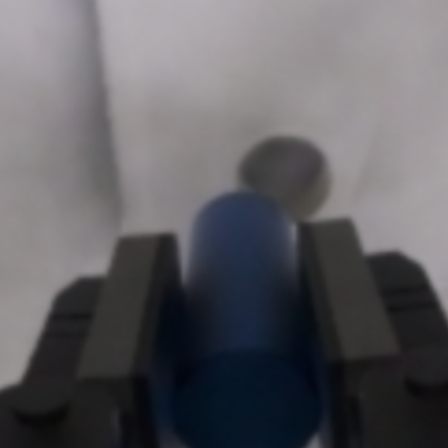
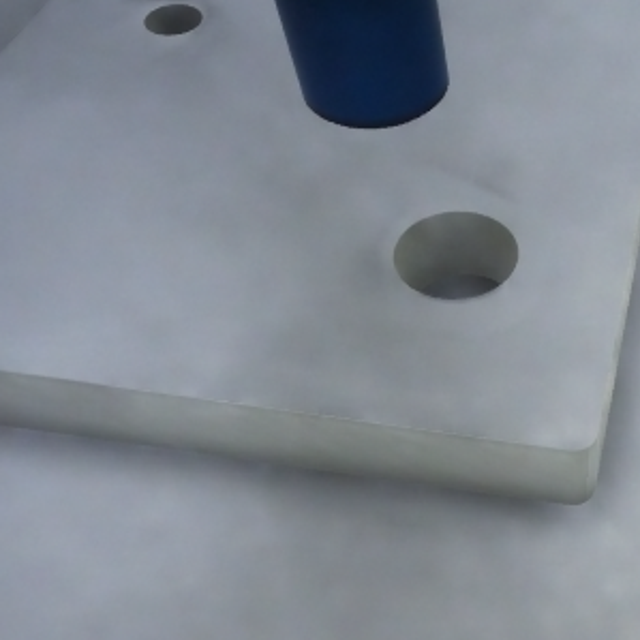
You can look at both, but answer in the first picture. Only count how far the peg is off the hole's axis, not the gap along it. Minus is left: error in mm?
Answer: -7.9 mm
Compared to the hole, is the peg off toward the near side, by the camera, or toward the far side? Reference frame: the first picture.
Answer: Toward the near side, 4.1 mm.
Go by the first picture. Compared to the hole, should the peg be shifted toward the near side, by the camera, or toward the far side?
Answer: Toward the far side, 4.1 mm.
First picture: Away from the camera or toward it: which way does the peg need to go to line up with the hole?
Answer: away
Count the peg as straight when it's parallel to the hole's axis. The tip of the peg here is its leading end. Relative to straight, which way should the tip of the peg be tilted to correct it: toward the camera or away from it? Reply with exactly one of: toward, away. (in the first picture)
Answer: toward
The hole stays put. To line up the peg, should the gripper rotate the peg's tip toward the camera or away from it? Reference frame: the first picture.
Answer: Rotate the tip 2° toward the camera.
